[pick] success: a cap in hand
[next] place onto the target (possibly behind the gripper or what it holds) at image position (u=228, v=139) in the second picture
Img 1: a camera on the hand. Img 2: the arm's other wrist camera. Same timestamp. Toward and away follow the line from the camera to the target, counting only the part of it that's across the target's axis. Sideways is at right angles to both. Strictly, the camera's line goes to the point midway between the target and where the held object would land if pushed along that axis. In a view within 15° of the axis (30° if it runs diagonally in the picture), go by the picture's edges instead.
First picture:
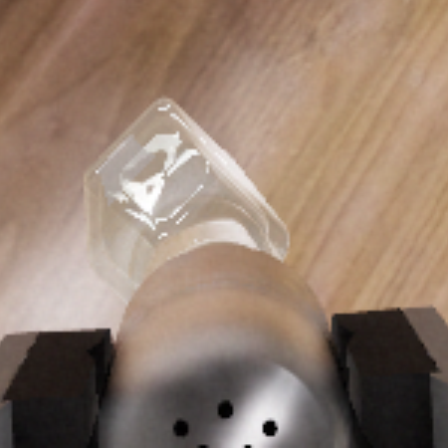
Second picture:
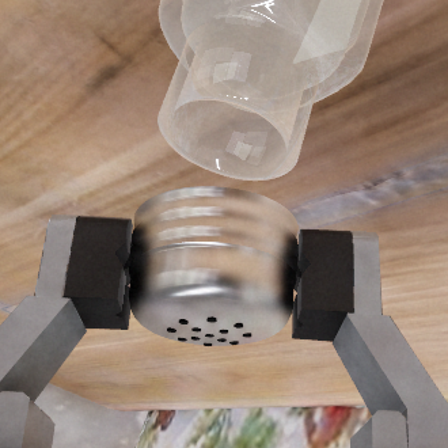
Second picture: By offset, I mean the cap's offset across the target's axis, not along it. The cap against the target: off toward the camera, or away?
away
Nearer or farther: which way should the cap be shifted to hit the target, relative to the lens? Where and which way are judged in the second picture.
Nearer
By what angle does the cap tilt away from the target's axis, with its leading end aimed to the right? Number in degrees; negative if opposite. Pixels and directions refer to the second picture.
-12
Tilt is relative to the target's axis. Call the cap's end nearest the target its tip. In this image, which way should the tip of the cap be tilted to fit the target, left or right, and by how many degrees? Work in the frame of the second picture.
Right, 12 degrees
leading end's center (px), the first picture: [224, 351]
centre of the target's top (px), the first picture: [217, 309]
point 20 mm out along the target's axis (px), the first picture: [245, 378]
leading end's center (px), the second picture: [216, 227]
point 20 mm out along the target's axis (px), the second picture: [201, 222]
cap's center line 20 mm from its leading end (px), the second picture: [210, 323]
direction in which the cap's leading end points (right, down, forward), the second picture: [0.03, -0.89, 0.45]
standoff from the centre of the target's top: 18.6 mm
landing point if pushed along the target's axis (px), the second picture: [240, 152]
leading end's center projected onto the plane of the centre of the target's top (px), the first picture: [202, 292]
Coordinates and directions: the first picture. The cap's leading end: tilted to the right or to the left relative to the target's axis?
right
